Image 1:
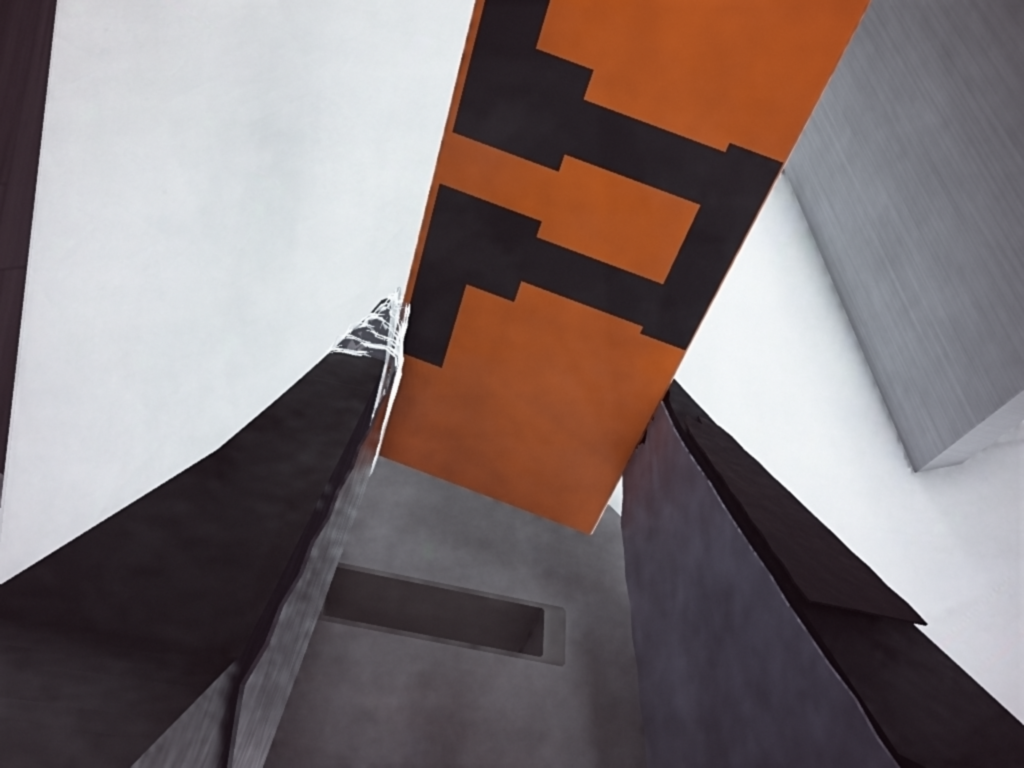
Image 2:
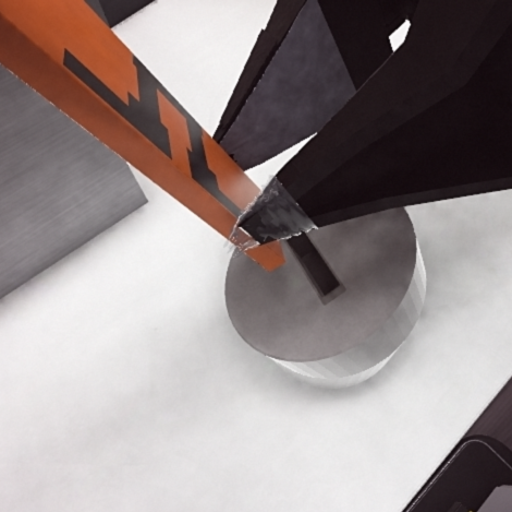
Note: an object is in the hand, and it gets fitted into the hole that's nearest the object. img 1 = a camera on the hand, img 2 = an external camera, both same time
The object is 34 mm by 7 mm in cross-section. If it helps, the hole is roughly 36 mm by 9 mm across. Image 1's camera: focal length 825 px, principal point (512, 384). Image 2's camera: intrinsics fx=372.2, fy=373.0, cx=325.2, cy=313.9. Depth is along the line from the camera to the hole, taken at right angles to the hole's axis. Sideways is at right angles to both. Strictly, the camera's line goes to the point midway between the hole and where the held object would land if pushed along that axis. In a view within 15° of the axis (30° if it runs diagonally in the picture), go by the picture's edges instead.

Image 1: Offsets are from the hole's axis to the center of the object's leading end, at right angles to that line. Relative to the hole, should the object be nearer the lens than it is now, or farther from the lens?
Nearer

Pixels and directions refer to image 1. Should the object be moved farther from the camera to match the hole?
No

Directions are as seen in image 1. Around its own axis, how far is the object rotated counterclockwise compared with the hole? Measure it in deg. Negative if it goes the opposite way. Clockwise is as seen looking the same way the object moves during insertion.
-11

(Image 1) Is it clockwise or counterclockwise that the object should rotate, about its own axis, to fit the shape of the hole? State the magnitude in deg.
Counterclockwise, 11°

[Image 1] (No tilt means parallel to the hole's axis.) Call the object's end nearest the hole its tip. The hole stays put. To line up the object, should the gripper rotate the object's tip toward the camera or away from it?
Rotate the tip 5° away from the camera.

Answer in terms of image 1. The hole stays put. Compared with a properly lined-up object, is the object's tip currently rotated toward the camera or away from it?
The tip is rotated 5° toward the camera.

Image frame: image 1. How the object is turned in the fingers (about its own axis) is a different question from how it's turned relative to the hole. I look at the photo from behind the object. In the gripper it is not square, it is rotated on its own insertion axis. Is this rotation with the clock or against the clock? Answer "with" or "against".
with
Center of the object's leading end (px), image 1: (484, 478)
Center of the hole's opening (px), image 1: (437, 611)
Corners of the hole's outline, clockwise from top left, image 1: (332, 566), (544, 608), (542, 657), (320, 614)
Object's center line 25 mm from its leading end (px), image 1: (534, 344)
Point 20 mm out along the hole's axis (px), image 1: (464, 540)
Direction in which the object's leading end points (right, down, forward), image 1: [-0.27, 0.75, 0.61]
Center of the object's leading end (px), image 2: (267, 231)
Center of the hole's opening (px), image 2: (311, 261)
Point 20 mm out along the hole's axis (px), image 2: (290, 234)
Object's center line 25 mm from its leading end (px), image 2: (220, 187)
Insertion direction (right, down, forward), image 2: [0.36, 0.37, 0.85]
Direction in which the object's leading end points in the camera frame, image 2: [0.43, 0.34, 0.84]
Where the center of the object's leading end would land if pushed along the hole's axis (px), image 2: (299, 268)
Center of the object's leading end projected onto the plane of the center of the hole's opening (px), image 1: (445, 581)
